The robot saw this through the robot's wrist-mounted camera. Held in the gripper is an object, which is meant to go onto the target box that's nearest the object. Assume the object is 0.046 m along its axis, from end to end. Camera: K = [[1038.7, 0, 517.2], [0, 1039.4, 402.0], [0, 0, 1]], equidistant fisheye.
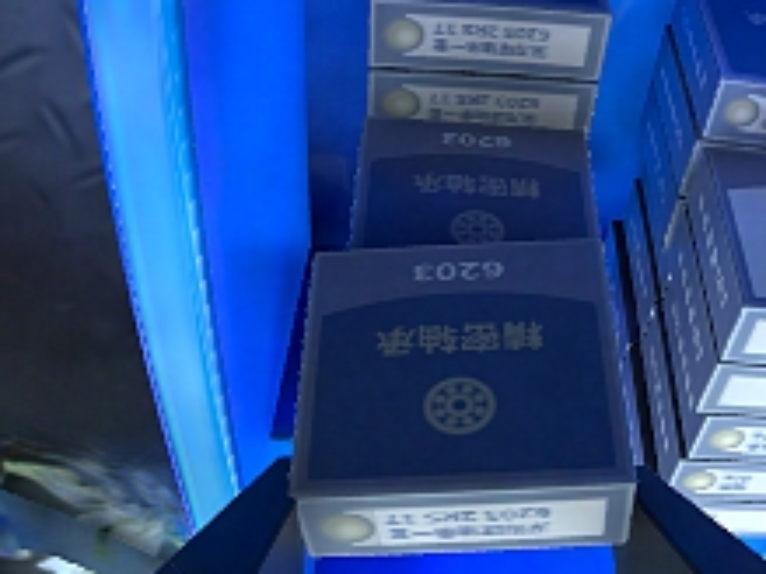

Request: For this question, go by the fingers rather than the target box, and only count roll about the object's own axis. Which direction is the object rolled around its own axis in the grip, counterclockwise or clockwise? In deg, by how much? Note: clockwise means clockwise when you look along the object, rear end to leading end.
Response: 7 deg counterclockwise

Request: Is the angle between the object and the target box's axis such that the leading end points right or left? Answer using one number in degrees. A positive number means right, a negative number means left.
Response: -1

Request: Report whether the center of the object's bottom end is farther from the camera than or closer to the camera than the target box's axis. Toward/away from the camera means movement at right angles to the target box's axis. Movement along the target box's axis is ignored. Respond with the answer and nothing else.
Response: closer

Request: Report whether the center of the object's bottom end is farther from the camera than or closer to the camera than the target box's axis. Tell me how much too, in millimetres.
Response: 2 mm closer

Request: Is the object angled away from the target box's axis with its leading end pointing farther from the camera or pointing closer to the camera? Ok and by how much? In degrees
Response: 1 deg farther

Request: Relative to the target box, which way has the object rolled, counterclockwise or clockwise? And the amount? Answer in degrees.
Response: 8 deg counterclockwise

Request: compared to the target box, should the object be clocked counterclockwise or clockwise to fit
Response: clockwise
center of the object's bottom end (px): (460, 279)
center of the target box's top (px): (482, 98)
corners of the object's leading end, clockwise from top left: (313, 250), (602, 236), (598, 307), (328, 320)
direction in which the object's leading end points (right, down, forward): [-0.05, -0.79, 0.61]
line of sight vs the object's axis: 45 deg
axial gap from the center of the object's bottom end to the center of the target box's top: 52 mm
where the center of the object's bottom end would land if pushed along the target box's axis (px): (460, 90)
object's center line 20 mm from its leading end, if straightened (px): (460, 377)
